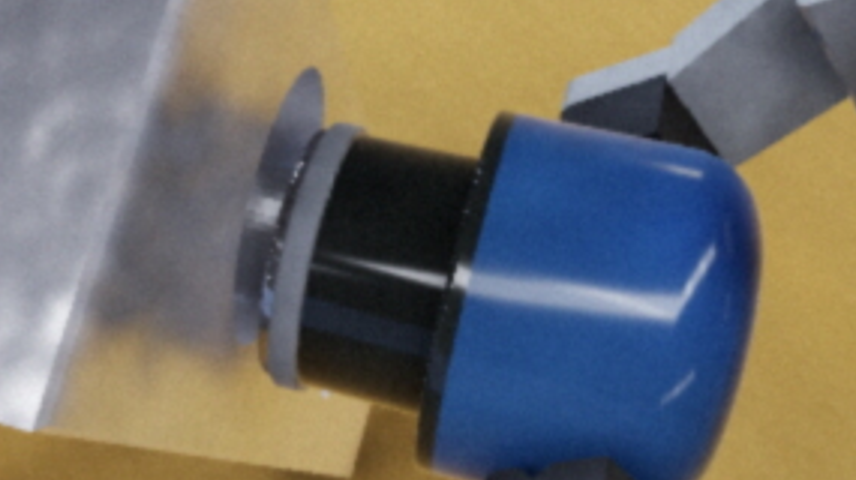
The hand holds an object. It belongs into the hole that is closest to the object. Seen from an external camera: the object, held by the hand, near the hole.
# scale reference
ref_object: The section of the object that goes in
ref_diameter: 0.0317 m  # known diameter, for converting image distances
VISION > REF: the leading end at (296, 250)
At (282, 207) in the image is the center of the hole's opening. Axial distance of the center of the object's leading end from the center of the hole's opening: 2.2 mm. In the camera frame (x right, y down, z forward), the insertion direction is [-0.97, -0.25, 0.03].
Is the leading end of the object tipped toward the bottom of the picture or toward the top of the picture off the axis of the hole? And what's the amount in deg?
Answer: Down, 1 degree

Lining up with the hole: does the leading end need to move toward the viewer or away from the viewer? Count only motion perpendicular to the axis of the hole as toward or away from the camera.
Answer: Toward

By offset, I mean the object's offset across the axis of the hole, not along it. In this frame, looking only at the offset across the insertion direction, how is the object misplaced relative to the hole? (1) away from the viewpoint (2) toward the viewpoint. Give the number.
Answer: 1

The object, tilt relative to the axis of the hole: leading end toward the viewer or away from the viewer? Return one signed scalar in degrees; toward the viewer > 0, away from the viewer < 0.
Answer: -1
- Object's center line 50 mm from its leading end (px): (715, 350)
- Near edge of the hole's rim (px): (249, 196)
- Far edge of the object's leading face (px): (319, 254)
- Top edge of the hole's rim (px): (317, 68)
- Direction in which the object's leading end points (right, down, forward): [-0.97, -0.23, 0.04]
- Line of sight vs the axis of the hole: 78 degrees
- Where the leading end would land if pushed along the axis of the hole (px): (278, 246)
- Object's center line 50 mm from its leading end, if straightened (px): (713, 357)
